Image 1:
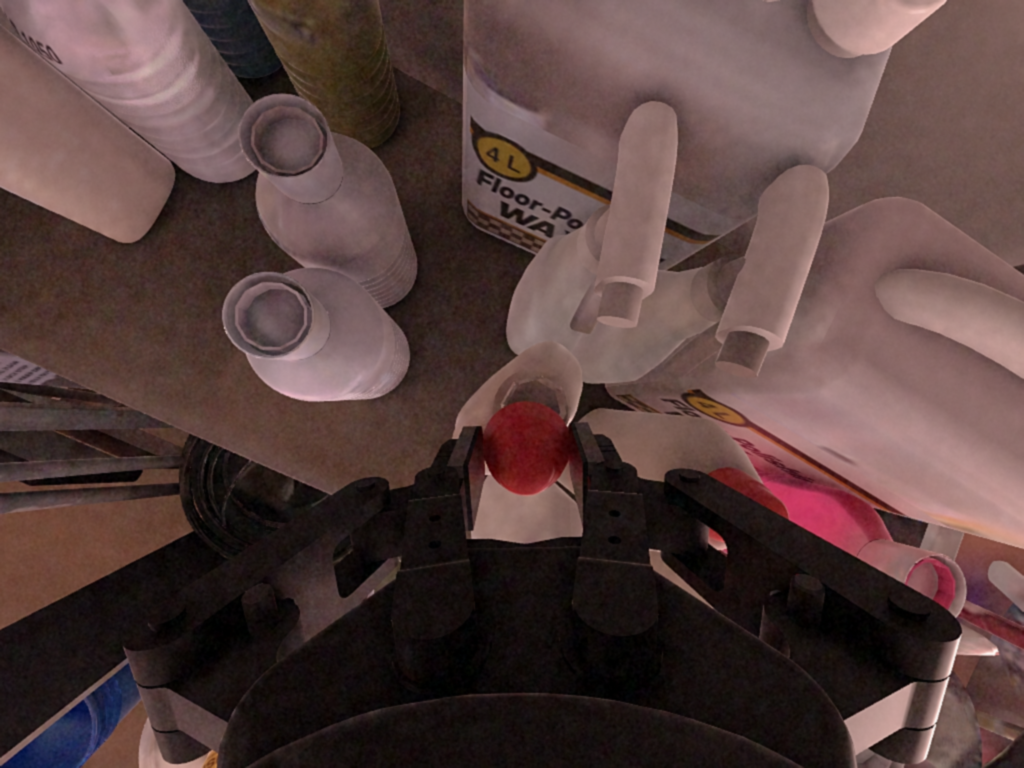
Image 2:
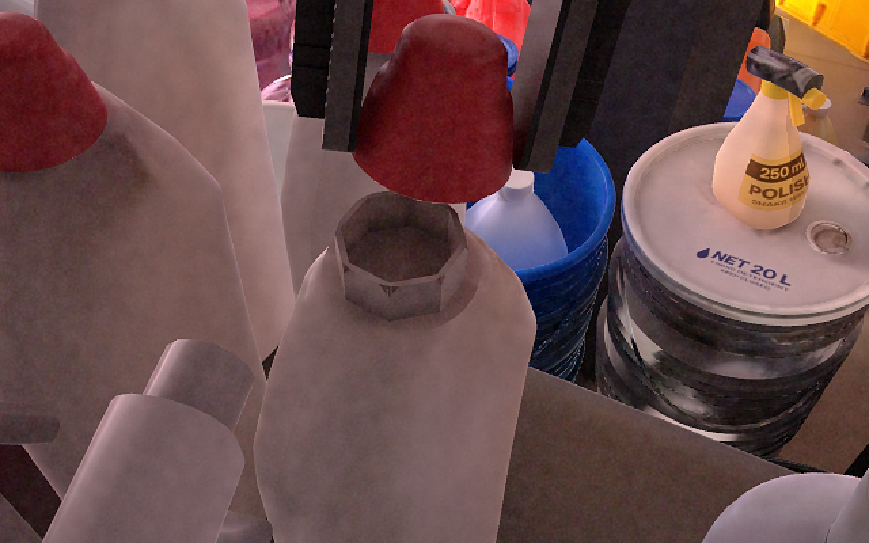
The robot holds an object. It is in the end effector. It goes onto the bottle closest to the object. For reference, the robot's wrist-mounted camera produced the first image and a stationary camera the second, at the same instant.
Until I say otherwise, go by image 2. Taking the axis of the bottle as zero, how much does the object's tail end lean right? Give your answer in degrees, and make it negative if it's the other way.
10
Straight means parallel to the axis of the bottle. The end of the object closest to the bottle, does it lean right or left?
It leans left.
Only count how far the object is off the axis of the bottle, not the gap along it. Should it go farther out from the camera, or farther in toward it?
Farther in toward the camera, 13.8 mm.
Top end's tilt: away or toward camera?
away
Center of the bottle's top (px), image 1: (536, 408)
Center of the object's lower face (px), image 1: (526, 444)
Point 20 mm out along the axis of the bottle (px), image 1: (546, 410)
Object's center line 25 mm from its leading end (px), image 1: (525, 464)
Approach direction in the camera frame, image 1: [-0.12, 0.03, 0.99]
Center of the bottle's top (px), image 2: (400, 235)
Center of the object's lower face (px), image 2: (430, 154)
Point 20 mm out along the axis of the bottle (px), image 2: (399, 166)
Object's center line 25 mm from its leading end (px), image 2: (453, 49)
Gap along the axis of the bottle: 10.2 mm
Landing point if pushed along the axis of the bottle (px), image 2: (429, 189)
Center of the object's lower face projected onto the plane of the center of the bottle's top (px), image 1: (522, 441)
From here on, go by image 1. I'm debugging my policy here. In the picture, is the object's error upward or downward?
Downward
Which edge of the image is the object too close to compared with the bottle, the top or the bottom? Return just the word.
bottom
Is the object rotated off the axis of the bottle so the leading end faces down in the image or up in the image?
Up
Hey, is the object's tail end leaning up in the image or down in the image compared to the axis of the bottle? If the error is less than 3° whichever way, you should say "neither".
Down
